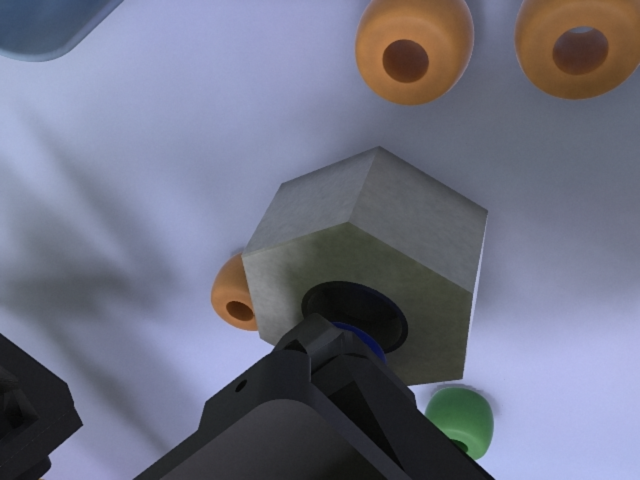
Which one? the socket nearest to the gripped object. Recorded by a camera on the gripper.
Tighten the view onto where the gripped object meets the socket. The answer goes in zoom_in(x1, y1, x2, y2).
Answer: zoom_in(260, 250, 450, 440)
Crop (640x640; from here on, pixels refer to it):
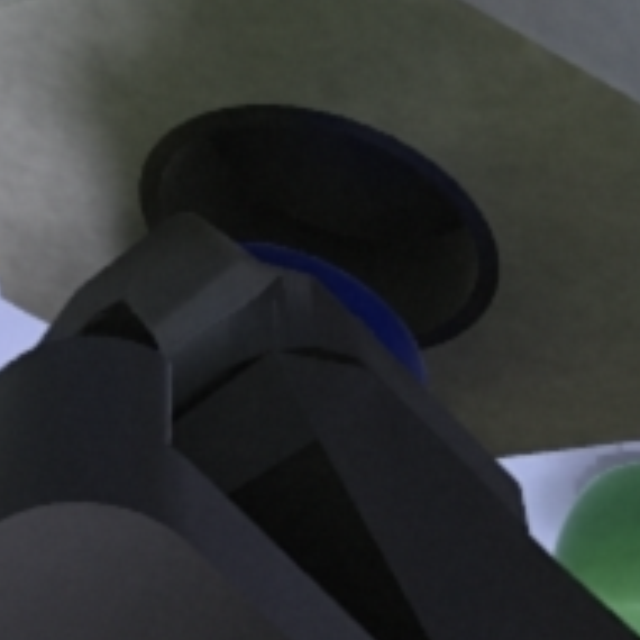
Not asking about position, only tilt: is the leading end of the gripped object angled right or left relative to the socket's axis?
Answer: right
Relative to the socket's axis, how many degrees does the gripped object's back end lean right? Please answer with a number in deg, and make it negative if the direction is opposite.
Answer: -9
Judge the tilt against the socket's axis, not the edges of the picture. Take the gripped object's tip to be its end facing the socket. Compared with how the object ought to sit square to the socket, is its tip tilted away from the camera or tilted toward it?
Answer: Toward it
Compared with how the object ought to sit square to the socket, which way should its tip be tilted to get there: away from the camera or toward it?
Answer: Away from the camera
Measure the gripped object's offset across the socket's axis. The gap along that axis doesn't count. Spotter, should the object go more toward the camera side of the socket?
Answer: Yes
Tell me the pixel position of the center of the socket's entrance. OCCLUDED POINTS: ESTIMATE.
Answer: (315, 236)
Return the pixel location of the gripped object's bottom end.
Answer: (309, 323)
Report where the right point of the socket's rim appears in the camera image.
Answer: (472, 291)
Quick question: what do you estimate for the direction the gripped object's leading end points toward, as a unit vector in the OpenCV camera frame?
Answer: [0.45, -0.65, 0.61]
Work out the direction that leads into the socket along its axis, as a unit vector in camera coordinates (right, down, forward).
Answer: [0.30, -0.66, 0.69]
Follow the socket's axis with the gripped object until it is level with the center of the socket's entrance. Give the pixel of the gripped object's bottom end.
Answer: (315, 307)
